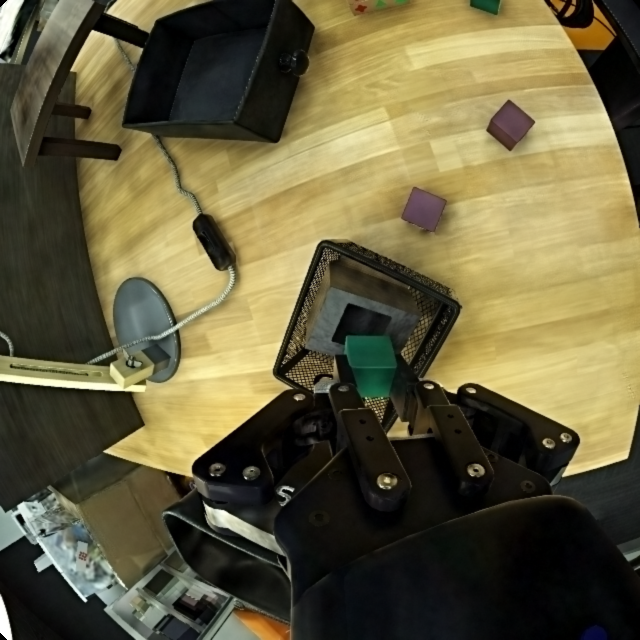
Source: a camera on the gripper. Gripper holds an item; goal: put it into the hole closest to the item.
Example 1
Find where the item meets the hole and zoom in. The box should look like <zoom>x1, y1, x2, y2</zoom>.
<zoom>300, 280, 450, 430</zoom>
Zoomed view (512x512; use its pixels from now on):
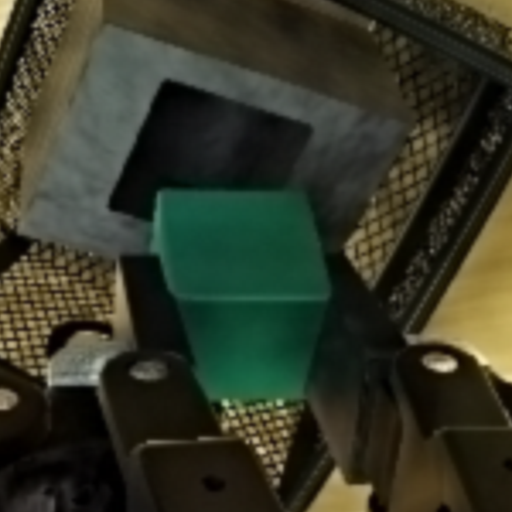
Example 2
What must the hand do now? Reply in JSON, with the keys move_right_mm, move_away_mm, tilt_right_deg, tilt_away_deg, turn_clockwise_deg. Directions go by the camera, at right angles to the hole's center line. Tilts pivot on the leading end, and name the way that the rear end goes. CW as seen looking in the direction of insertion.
{"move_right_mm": -0.2, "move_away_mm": -14.5, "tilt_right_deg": 0, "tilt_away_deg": -6, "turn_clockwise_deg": 17}
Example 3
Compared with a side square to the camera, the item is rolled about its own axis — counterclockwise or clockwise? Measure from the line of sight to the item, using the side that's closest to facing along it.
Clockwise
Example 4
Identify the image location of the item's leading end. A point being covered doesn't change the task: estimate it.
(223, 242)
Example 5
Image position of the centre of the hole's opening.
(208, 168)
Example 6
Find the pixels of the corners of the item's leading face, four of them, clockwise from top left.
(157, 186), (307, 188), (282, 293), (144, 292)
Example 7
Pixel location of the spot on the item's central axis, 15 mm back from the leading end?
(234, 305)
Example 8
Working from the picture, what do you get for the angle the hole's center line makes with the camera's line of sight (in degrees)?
34
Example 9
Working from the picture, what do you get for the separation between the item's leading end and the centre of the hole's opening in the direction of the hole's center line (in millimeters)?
2
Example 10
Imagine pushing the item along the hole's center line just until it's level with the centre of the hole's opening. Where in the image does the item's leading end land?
(221, 235)
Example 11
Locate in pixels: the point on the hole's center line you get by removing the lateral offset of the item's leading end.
(210, 175)
